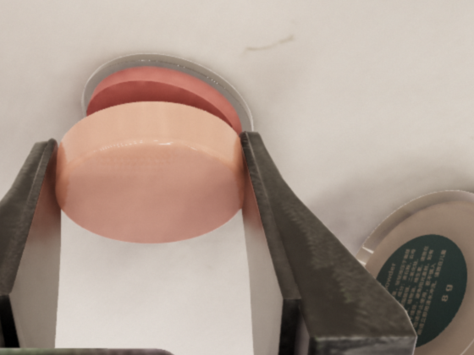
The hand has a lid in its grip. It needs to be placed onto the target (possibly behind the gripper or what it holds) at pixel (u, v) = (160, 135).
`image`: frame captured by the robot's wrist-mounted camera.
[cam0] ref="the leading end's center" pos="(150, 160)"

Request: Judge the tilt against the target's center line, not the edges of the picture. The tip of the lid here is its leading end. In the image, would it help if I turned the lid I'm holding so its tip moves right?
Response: Yes
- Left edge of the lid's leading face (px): (57, 151)
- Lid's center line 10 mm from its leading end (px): (150, 188)
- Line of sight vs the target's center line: 53 degrees
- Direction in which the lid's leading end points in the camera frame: [0.01, -0.78, 0.63]
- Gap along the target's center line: 9.7 mm
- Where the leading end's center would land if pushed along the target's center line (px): (158, 136)
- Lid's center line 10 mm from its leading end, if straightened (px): (141, 187)
